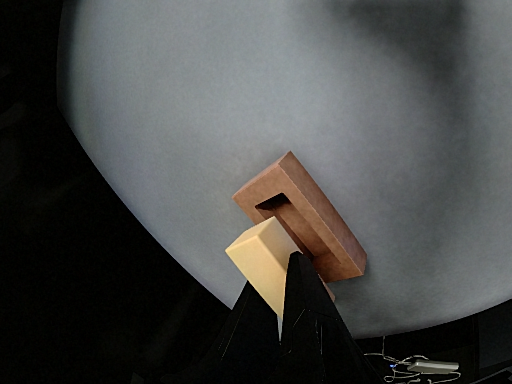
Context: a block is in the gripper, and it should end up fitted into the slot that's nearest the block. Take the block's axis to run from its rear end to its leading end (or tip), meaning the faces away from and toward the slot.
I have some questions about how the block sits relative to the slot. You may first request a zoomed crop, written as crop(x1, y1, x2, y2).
crop(180, 150, 400, 370)
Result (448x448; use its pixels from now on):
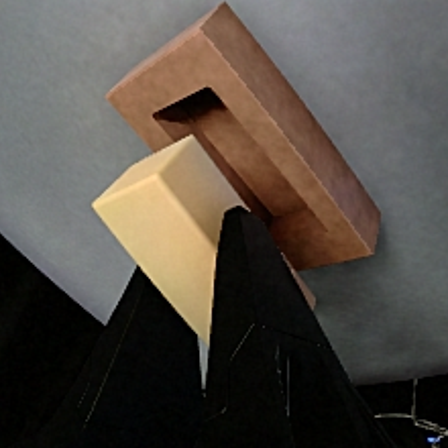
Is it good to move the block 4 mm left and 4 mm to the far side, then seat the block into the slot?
Not yet. Tilt the block's rear end 14 degrees to the far side, pivoting on its leading end. Then make that move, and guide it straight in.
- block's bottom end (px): (227, 234)
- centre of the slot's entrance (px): (242, 175)
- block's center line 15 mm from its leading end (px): (208, 269)
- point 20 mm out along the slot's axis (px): (218, 221)
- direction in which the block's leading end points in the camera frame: [0.43, -0.31, 0.85]
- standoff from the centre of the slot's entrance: 26 mm
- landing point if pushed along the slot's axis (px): (257, 173)
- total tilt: 14 degrees
